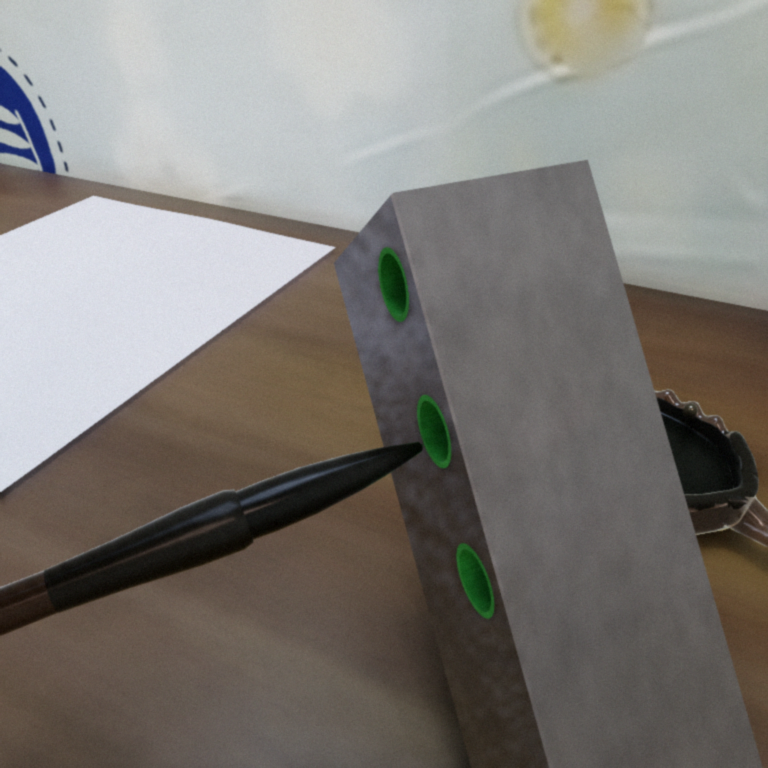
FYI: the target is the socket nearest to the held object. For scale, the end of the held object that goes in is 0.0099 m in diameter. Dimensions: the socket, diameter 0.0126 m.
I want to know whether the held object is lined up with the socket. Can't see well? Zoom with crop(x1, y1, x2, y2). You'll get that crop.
crop(340, 370, 530, 560)
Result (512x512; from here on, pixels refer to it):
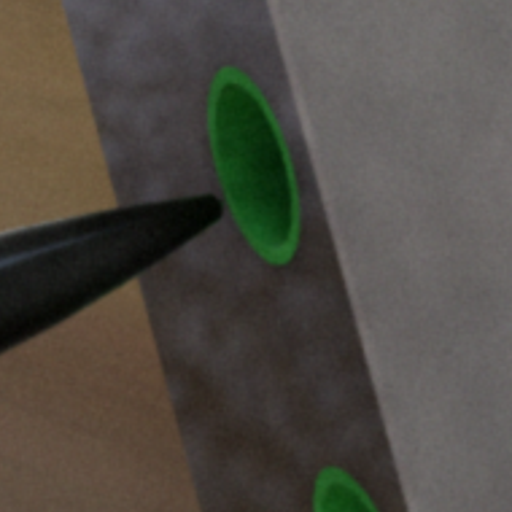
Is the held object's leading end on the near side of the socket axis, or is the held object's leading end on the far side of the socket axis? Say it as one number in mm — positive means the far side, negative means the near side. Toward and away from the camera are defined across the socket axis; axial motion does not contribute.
4
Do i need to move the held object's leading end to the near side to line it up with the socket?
Yes
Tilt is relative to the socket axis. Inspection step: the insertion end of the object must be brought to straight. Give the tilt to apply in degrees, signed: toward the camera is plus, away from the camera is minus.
-2.9°
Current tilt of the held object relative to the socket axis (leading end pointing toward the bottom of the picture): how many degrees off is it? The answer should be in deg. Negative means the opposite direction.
-4.7
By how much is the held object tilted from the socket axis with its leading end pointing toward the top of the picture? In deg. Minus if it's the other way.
4.7
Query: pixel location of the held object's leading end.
[222, 203]
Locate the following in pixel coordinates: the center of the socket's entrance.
[252, 166]
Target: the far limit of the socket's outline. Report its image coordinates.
[223, 175]
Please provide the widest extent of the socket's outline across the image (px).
171 px
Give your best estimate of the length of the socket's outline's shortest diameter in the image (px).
62 px
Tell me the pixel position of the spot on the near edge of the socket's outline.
[282, 156]
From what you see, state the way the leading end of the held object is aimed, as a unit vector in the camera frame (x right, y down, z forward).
[0.90, -0.33, 0.28]
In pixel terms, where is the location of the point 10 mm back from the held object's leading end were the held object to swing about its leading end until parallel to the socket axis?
[101, 239]
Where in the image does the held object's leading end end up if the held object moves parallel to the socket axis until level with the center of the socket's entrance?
[240, 198]
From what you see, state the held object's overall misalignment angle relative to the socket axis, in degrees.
5.6 degrees
